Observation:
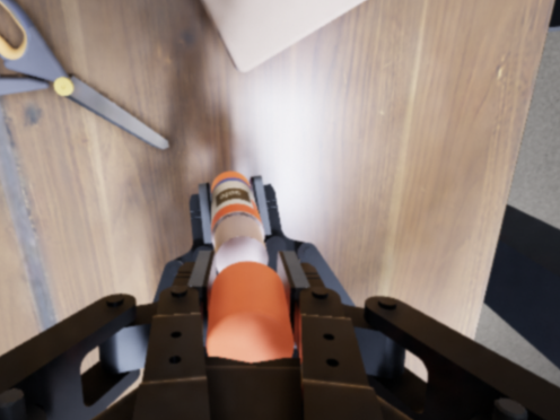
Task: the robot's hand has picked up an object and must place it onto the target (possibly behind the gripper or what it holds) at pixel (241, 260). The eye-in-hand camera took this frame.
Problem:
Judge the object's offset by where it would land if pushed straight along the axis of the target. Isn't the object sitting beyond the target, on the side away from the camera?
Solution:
No

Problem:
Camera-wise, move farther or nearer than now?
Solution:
Farther

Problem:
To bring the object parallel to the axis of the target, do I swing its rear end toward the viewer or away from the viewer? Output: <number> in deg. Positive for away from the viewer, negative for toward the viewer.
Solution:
1

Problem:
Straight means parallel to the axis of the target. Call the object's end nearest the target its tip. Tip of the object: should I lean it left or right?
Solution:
Left.

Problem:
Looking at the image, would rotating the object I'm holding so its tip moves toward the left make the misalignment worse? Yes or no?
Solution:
No

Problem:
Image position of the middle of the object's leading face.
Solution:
[247, 293]

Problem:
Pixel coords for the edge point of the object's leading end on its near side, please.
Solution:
[242, 261]

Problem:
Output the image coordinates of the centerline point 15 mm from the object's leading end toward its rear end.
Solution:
[248, 319]

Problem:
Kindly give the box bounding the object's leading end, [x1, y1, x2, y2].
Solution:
[211, 260, 283, 323]

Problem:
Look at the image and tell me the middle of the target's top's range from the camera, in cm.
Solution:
16.7 cm

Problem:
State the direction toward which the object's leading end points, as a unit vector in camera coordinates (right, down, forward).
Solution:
[0.03, -0.32, 0.95]

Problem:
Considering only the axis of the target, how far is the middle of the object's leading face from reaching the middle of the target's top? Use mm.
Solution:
27.8 mm

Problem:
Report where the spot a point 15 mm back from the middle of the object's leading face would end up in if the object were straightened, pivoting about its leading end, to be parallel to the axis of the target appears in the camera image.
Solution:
[251, 319]

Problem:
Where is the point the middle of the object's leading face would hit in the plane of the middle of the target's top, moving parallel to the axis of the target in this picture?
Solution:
[241, 256]
